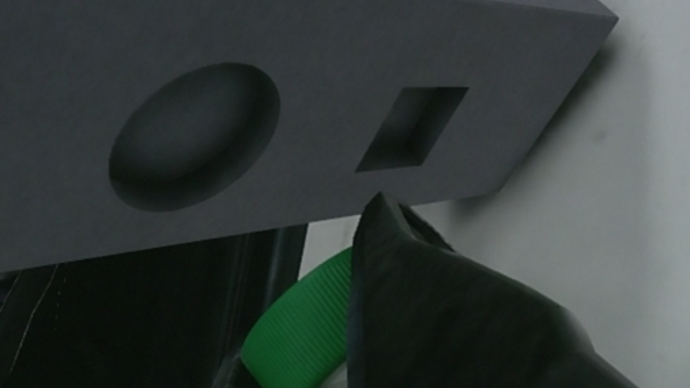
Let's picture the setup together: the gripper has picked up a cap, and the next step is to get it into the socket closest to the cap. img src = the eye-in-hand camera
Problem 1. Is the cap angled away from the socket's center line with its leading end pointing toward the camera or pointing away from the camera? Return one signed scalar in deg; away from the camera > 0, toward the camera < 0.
-7
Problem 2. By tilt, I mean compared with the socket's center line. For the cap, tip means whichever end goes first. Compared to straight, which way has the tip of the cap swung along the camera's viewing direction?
Toward the camera
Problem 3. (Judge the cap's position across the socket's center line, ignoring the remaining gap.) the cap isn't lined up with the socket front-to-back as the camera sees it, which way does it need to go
back, away from the camera
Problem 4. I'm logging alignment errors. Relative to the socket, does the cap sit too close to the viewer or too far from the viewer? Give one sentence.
It sits too close to the viewer.
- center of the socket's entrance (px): (199, 141)
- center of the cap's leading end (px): (321, 301)
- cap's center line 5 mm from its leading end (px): (341, 326)
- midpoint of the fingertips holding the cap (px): (371, 315)
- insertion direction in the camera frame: [-0.61, -0.69, 0.39]
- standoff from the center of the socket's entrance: 41 mm
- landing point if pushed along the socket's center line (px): (185, 131)
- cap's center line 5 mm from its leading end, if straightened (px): (340, 325)
